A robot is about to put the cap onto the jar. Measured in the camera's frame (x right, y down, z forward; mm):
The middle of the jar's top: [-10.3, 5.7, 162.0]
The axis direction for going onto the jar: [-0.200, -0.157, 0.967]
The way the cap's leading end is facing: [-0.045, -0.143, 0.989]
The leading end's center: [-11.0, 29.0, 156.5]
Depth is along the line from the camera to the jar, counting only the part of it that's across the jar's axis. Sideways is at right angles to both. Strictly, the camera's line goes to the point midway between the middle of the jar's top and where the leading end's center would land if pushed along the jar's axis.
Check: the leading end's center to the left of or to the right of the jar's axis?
Left
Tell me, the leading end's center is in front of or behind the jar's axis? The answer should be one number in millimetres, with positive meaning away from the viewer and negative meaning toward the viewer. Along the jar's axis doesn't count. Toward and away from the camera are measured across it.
18.8
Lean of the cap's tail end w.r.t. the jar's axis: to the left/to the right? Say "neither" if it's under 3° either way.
Left
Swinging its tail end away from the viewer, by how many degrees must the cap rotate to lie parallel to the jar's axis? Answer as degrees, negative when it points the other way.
5
